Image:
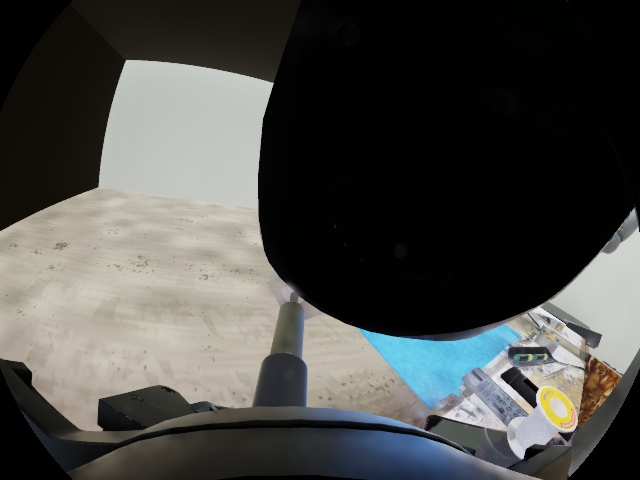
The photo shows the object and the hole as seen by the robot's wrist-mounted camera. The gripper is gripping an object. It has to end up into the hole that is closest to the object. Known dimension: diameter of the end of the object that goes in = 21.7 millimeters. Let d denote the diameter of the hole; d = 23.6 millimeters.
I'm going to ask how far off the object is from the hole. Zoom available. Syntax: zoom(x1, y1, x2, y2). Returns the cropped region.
zoom(250, 250, 350, 350)
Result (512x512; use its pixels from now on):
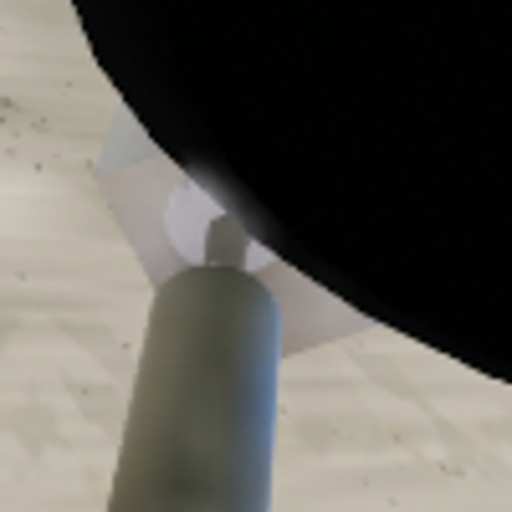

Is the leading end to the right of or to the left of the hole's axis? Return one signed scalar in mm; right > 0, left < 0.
0

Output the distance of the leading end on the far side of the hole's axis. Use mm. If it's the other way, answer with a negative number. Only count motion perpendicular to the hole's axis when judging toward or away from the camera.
0

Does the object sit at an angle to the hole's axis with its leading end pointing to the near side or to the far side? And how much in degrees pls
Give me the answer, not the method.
Near side, 3 degrees

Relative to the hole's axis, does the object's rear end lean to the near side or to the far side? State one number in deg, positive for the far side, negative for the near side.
+3

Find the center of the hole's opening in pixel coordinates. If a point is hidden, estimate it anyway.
(228, 221)

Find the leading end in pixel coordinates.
(228, 231)

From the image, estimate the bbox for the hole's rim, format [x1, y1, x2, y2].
[165, 164, 292, 274]

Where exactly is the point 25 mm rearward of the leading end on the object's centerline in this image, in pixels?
(216, 311)

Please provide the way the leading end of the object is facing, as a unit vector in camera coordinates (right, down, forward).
[-0.01, -0.33, 0.94]

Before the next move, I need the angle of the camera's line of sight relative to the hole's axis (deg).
29 degrees

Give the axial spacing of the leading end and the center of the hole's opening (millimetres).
4 mm

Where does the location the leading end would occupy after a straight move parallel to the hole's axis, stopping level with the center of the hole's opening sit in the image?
(229, 222)

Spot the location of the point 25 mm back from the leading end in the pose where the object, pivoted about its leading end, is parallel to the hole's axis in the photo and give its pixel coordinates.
(220, 304)

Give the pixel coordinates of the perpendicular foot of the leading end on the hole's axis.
(227, 230)
